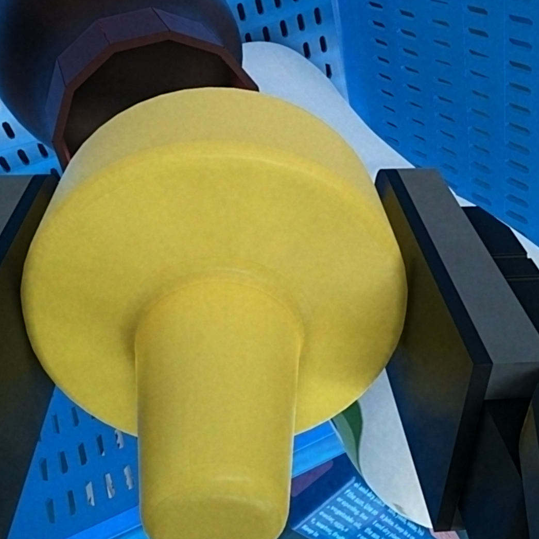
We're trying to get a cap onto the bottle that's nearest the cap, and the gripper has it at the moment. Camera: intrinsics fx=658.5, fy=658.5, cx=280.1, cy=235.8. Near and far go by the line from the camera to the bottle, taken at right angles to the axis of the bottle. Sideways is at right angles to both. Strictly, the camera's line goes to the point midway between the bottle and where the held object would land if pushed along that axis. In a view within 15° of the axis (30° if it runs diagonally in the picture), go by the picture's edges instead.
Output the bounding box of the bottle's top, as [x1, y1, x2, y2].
[53, 30, 265, 228]
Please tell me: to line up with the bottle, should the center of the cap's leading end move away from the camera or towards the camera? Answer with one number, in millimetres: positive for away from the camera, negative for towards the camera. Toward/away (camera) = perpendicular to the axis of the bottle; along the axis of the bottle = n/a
0
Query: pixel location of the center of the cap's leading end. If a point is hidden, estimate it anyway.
[220, 242]
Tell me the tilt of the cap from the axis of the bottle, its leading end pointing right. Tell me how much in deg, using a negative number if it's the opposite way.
15
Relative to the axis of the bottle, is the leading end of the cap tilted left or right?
right
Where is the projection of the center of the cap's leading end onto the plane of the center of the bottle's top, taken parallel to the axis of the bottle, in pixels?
[164, 138]
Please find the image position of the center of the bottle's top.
[164, 138]
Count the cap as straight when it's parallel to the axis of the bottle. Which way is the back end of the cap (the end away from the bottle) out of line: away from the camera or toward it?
Toward it
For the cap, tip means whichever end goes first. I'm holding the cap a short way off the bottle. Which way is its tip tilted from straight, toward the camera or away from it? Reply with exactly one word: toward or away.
away
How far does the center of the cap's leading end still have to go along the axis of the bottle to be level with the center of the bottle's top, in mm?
32 mm
